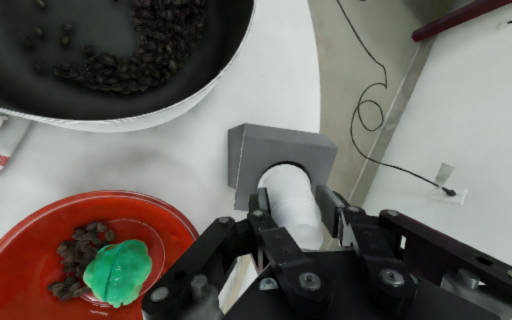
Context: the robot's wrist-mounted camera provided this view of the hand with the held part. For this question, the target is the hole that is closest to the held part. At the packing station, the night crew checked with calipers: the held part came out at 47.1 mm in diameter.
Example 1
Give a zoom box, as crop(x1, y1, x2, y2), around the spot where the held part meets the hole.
crop(190, 120, 350, 280)
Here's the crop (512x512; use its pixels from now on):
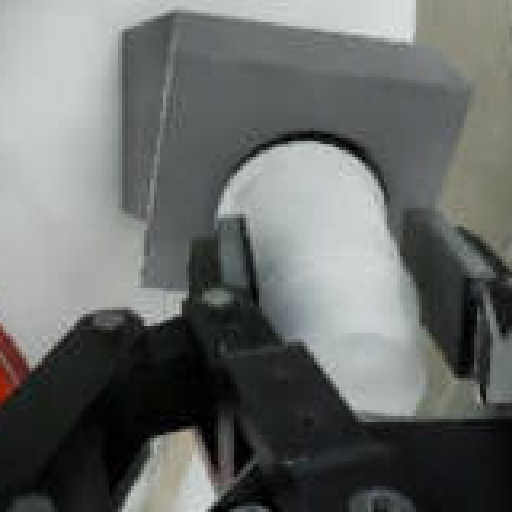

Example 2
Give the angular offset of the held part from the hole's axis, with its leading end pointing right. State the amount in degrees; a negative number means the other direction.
-1

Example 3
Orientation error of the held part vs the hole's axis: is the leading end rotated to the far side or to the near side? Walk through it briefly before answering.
If it were straight, the held part would be seen about 33° from end-on
It's seen about 29° from end-on
Its tail end leans 33 - 29 = 4° to the near side, so its leading end points to the far side
=> Far side
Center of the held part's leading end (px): (300, 218)
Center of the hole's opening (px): (304, 208)
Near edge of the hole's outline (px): (283, 135)
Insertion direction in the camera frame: [-0.04, -0.42, 0.91]
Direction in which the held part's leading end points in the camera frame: [-0.04, -0.36, 0.93]
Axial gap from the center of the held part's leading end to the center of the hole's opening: 2.6 mm
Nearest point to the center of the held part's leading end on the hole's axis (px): (306, 213)
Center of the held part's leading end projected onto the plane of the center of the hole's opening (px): (298, 213)
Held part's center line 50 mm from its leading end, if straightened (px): (334, 340)
